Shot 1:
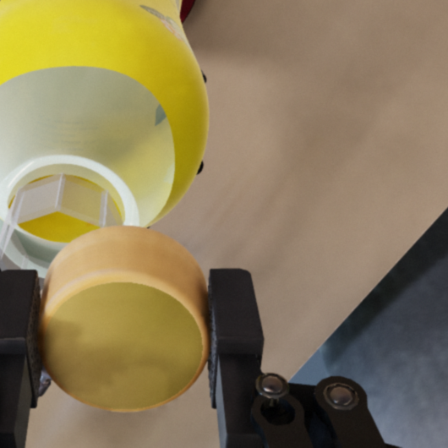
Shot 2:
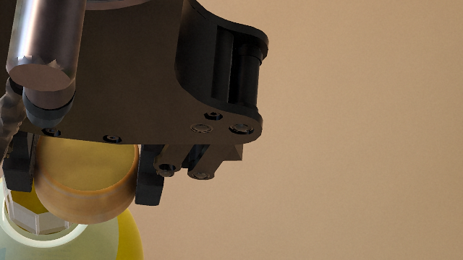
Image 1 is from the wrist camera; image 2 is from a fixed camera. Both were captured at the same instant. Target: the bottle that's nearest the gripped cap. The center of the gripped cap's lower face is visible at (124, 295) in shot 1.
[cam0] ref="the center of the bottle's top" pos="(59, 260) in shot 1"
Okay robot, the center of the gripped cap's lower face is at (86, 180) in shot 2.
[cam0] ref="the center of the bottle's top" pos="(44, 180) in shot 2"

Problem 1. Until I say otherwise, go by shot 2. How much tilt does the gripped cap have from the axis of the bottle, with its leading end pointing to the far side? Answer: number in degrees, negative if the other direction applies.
-5
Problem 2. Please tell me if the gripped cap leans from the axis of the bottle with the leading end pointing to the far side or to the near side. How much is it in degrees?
5° to the near side
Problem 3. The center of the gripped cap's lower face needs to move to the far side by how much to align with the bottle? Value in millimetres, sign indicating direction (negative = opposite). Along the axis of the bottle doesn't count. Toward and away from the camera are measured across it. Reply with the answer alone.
4
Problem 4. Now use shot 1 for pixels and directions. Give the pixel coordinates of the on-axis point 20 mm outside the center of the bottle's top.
(49, 326)
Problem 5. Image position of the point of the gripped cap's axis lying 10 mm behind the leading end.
(123, 327)
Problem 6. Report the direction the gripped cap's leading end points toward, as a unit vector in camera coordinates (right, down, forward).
[0.04, -0.46, 0.89]
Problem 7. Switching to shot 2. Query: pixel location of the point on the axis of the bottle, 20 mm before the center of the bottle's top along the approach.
(43, 149)
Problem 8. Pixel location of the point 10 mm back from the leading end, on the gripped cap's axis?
(87, 162)
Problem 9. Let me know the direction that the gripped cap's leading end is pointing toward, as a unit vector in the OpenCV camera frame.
[-0.12, 0.56, 0.82]
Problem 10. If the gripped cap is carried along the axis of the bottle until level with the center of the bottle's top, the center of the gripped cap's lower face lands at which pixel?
(85, 192)
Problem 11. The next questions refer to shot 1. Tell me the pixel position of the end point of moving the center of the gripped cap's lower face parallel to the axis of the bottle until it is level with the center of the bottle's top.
(125, 269)
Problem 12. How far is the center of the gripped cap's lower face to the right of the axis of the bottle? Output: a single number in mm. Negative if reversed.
13
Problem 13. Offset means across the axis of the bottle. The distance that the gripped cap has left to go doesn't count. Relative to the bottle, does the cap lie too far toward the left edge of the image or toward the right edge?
It lies too far toward the right edge.
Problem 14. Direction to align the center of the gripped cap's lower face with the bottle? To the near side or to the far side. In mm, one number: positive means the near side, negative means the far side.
1
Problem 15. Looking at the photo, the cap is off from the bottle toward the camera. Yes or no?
No
